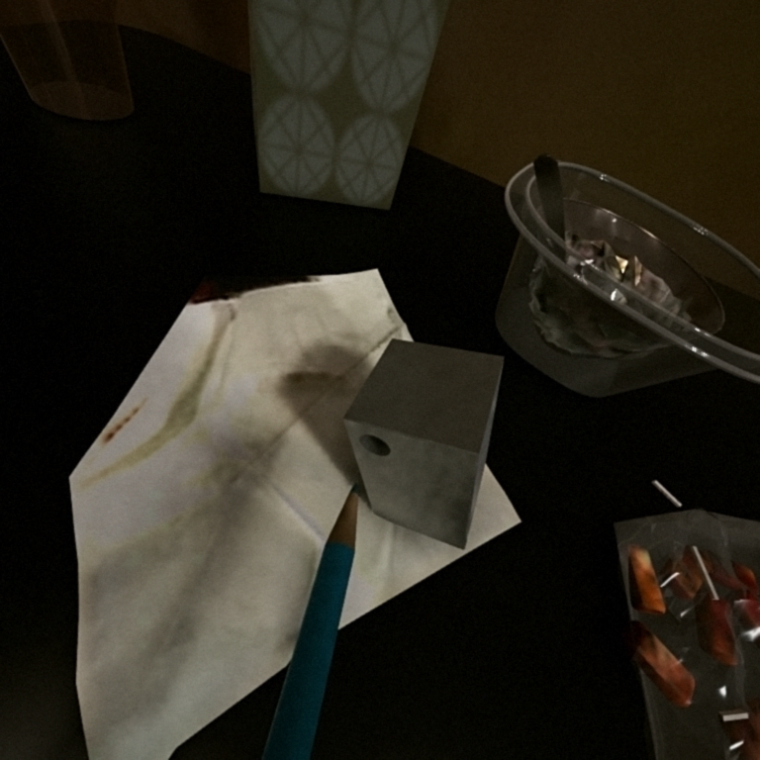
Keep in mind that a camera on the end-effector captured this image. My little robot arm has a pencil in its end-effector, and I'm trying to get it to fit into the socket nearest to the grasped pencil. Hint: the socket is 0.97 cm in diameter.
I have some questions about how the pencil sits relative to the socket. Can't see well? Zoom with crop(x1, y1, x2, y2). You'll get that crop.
crop(240, 420, 430, 610)
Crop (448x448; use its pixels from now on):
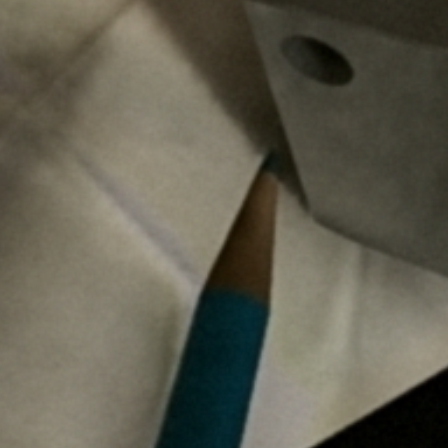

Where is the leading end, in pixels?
(278, 132)

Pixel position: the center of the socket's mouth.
(316, 61)

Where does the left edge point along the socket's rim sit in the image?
(280, 42)

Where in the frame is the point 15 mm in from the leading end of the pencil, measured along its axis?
(246, 257)

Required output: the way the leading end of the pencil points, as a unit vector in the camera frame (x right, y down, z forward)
[0.17, -0.63, 0.76]

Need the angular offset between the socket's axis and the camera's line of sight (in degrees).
62

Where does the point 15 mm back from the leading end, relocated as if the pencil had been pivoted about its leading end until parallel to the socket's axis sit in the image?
(216, 255)

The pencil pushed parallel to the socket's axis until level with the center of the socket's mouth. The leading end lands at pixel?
(311, 67)

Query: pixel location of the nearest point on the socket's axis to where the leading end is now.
(283, 126)

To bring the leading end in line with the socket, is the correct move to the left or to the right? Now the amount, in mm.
0.2 mm right

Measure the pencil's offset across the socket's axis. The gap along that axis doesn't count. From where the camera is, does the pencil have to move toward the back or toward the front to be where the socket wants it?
front

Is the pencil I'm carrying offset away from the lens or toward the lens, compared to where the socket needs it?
It's offset away from the lens.

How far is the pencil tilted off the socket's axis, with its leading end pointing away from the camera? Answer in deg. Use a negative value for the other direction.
11

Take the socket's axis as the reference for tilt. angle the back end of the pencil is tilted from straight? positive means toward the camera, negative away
+11°

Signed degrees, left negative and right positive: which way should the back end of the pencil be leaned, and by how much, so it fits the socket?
-11°

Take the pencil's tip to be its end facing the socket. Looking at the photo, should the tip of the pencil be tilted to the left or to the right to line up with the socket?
To the right.

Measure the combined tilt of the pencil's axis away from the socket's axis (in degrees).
16
